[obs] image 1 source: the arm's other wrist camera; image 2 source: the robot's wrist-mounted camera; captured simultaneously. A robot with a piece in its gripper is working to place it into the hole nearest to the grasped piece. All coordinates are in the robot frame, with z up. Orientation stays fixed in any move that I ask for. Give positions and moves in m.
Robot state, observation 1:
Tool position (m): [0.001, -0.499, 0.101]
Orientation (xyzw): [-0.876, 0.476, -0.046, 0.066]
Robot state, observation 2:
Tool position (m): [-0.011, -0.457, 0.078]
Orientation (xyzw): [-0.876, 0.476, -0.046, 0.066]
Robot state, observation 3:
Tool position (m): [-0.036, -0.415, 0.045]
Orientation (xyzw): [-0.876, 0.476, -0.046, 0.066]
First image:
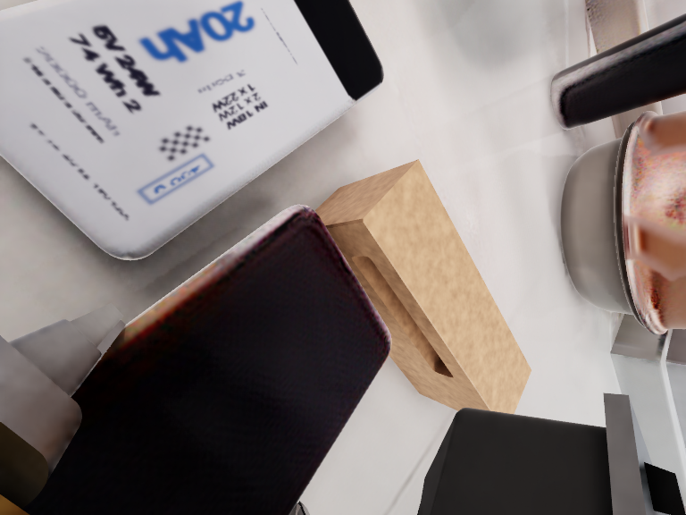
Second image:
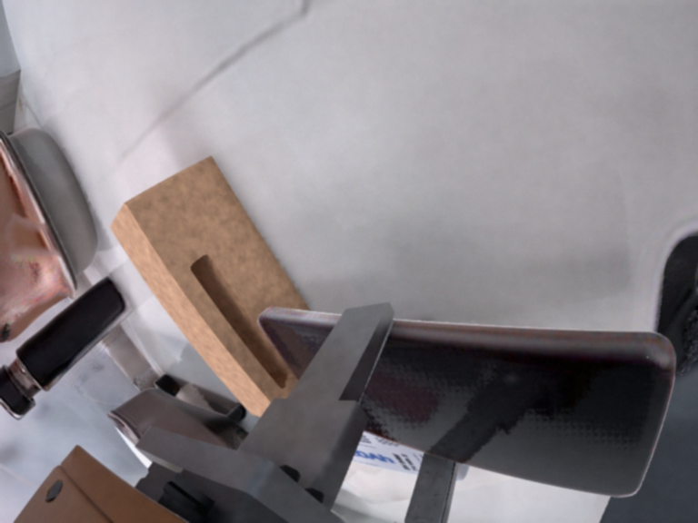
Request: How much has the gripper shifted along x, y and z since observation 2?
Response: [-0.025, 0.042, -0.033]
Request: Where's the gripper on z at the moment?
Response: 0.045
